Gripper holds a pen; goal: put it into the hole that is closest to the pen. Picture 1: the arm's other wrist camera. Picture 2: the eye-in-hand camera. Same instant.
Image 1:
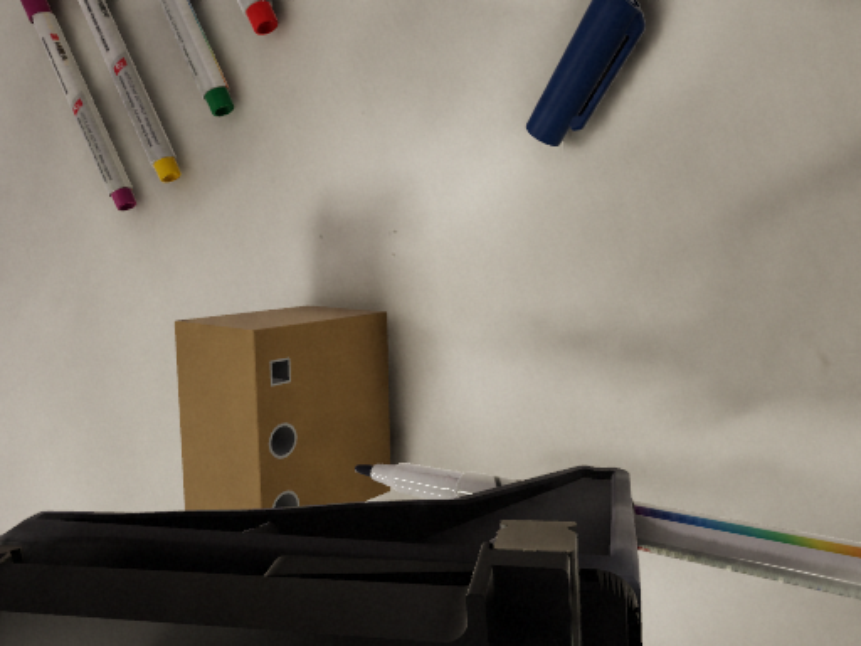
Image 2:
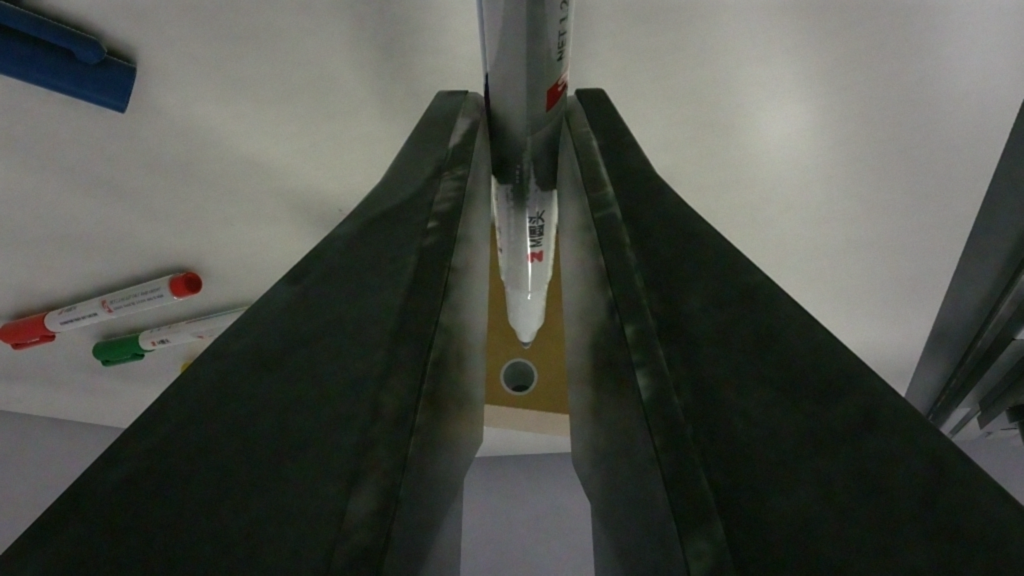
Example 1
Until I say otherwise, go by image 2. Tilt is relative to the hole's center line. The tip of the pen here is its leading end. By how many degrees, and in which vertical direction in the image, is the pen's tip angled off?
6.5° down
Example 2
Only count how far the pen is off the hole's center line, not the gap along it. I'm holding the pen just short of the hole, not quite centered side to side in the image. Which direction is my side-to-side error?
Rightward.
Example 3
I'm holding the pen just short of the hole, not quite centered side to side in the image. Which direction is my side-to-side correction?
Leftward.
